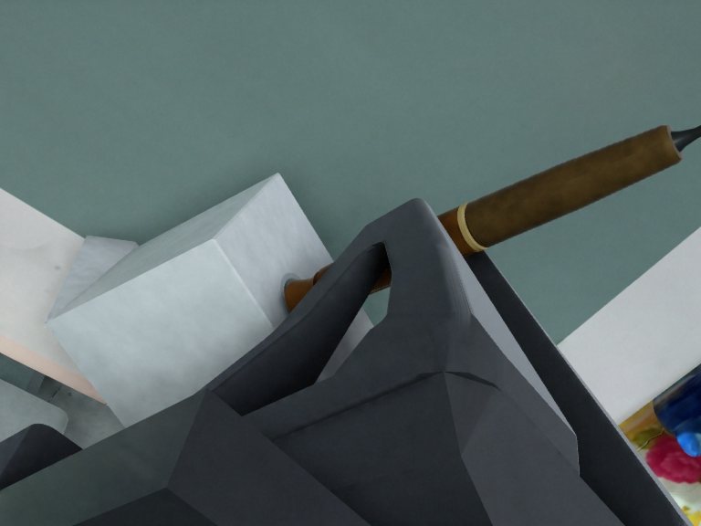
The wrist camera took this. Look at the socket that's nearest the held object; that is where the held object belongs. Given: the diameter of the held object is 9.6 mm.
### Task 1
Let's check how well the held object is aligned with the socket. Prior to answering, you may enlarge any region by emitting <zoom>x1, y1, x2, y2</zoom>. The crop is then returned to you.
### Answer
<zoom>230, 260, 340, 370</zoom>
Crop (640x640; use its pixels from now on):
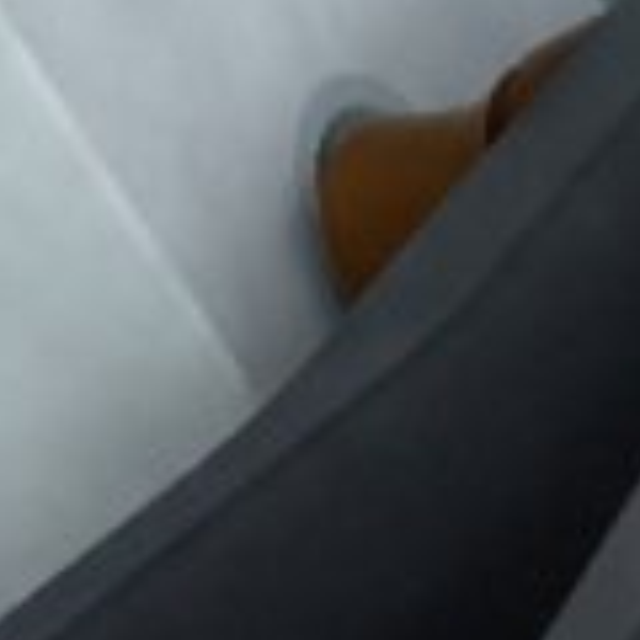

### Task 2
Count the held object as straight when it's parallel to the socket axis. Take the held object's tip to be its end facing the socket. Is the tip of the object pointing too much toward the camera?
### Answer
No

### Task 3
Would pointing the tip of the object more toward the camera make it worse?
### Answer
No

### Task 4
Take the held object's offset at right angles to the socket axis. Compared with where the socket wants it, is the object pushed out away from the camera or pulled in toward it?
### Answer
Pulled in

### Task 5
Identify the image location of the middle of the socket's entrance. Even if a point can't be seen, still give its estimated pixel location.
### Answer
(400, 231)

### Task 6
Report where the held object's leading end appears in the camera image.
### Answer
(402, 236)

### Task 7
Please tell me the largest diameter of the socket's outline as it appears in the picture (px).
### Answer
271

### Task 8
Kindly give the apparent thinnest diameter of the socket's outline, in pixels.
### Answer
136

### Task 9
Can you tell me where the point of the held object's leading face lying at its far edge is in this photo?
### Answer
(476, 204)

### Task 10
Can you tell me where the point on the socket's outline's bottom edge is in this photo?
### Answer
(454, 357)

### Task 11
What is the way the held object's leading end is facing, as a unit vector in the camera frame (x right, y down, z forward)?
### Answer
[-0.73, 0.32, 0.60]

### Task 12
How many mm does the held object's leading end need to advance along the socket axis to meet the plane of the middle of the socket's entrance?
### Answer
5 mm

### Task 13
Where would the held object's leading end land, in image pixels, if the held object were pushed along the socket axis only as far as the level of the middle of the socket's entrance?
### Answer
(306, 276)
